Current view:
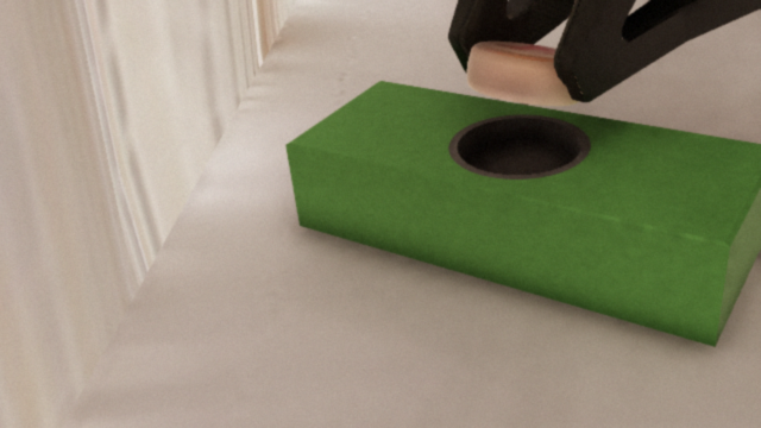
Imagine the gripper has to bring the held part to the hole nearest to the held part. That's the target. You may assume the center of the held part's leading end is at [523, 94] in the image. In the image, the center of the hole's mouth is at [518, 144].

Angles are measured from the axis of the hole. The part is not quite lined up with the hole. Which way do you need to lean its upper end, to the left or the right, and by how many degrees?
To the left, 10°
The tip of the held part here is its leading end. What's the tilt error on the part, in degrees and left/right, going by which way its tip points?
10° left
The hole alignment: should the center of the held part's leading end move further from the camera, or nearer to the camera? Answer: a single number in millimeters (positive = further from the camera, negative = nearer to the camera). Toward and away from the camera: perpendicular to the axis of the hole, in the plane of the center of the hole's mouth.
-1
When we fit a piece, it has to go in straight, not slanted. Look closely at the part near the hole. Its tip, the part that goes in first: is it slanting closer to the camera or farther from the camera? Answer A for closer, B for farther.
A
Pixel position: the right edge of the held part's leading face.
[581, 102]
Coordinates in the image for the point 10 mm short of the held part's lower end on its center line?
[530, 50]
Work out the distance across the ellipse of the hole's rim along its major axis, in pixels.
125 px
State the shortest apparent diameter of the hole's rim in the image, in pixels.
57 px
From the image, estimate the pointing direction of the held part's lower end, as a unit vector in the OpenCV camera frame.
[-0.11, 0.94, 0.33]
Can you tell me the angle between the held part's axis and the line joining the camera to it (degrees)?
80°
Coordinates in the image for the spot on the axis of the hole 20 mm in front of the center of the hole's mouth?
[517, 63]
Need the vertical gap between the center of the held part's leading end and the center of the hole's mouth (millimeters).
12 mm
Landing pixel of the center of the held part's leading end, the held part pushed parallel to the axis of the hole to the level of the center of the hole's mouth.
[523, 141]
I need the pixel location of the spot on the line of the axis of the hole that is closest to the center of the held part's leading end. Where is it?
[518, 97]
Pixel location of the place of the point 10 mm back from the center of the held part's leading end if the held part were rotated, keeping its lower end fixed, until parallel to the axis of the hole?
[523, 52]
